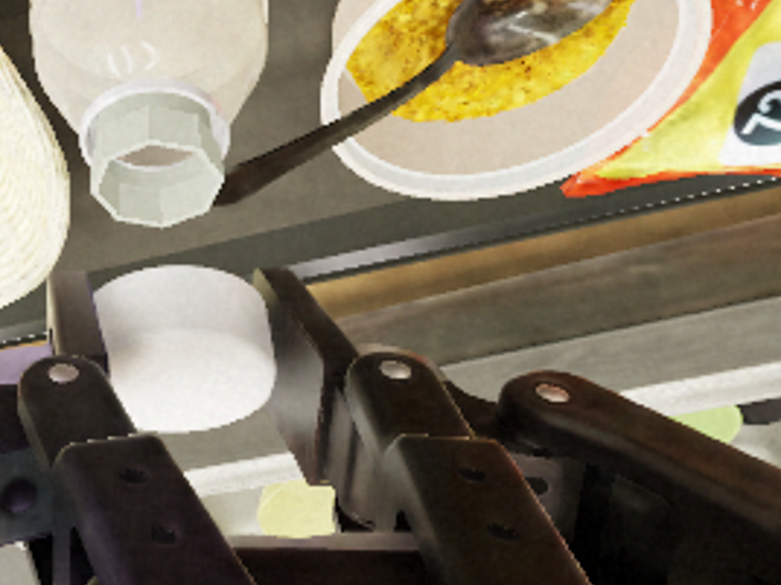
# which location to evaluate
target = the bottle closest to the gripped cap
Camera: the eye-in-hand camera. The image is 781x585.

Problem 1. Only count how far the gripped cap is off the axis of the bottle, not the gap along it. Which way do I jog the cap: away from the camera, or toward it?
away
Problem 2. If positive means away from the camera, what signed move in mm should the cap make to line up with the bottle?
+5.6 mm
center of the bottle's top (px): x=157, y=186
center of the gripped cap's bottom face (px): x=172, y=321
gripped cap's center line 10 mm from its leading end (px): x=176, y=368
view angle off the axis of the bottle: 48°
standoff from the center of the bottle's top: 38.5 mm
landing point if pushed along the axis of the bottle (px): x=159, y=168
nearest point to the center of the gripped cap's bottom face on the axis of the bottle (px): x=168, y=338
